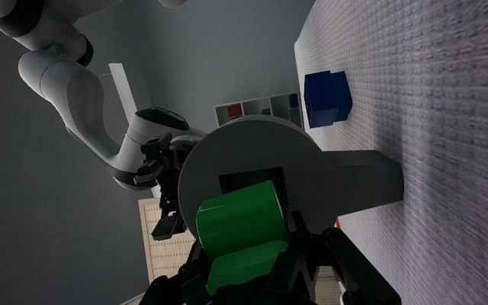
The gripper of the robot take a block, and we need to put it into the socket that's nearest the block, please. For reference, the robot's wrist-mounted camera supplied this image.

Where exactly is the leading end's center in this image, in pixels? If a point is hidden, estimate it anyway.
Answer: [248, 223]
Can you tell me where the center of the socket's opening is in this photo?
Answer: [255, 201]
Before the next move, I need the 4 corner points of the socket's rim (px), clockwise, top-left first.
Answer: [217, 175], [282, 166], [291, 226], [230, 232]
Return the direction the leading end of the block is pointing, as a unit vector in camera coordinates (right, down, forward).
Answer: [0.05, -0.17, 0.98]
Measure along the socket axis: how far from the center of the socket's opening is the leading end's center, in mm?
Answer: 33.7 mm
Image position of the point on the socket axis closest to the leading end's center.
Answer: [251, 218]
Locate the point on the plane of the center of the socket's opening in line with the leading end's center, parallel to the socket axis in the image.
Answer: [251, 205]
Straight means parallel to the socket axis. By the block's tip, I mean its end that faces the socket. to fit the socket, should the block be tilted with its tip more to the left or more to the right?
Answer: right
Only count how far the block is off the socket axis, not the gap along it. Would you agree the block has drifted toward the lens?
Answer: No
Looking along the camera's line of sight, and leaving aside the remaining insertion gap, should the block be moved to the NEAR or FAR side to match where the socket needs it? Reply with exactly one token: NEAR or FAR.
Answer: NEAR
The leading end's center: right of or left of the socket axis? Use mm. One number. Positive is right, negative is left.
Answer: -2.3
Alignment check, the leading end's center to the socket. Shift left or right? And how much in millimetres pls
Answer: right, 2.3 mm
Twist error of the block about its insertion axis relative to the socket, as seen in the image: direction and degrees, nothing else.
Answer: counterclockwise 9°
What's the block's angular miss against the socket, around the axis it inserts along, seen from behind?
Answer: 9 degrees counterclockwise
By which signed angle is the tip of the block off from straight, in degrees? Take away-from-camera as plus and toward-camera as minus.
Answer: +5°
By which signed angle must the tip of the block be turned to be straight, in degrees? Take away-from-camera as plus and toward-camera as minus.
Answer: -5°
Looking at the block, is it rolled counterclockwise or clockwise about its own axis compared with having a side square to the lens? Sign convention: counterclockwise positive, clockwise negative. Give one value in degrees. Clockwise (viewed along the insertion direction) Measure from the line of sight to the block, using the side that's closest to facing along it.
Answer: 23
